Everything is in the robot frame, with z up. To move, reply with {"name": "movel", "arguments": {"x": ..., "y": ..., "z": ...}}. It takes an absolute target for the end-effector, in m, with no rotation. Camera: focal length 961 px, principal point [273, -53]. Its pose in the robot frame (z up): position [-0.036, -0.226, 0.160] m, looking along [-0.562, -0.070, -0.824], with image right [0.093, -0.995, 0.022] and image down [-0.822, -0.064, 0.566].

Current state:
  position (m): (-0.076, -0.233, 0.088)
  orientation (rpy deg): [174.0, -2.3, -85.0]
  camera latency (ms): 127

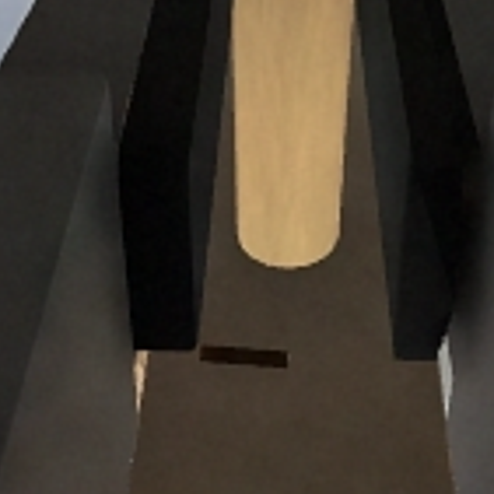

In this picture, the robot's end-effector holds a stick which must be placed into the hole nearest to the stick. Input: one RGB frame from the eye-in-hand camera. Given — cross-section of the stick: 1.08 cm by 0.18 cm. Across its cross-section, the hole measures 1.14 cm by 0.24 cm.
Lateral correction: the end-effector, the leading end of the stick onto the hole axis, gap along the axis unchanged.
{"name": "movel", "arguments": {"x": -0.076, "y": -0.230, "z": 0.083}}

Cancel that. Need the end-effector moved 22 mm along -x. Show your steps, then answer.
Now at (-0.076, -0.233, 0.088)
Move by (-0.022, 0.000, 0.000)
x: -0.076 - 0.022 = -0.098
y: -0.233 + 0.000 = -0.233
z: 0.088 + 0.000 = 0.088
=> {"name": "movel", "arguments": {"x": -0.098, "y": -0.233, "z": 0.088}}
